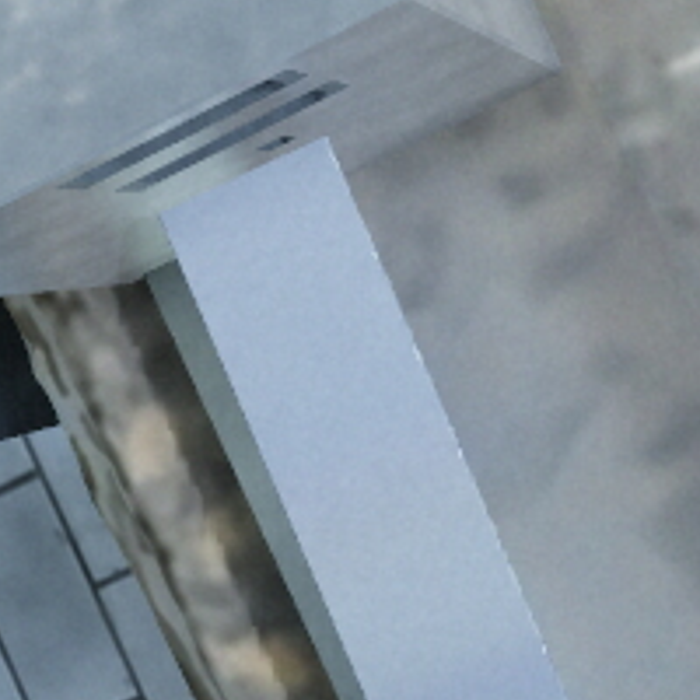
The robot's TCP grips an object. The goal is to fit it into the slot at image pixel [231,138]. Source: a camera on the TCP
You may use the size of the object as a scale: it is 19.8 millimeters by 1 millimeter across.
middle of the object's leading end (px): x=242, y=175
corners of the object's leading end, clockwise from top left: x=158, y=213, x=323, y=137, x=326, y=138, x=162, y=213
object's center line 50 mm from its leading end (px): x=430, y=615
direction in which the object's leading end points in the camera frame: [-0.39, -0.92, 0.00]
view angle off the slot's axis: 77°
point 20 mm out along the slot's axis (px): x=305, y=305
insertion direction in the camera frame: [-0.40, -0.92, -0.01]
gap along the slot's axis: 5.6 mm
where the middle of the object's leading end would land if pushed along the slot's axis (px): x=220, y=126
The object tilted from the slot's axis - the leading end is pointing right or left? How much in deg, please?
right, 1°
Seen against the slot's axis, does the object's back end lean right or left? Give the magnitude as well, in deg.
left, 1°
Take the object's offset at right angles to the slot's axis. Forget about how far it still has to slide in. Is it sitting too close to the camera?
Yes
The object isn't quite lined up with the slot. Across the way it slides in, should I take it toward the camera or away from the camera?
away
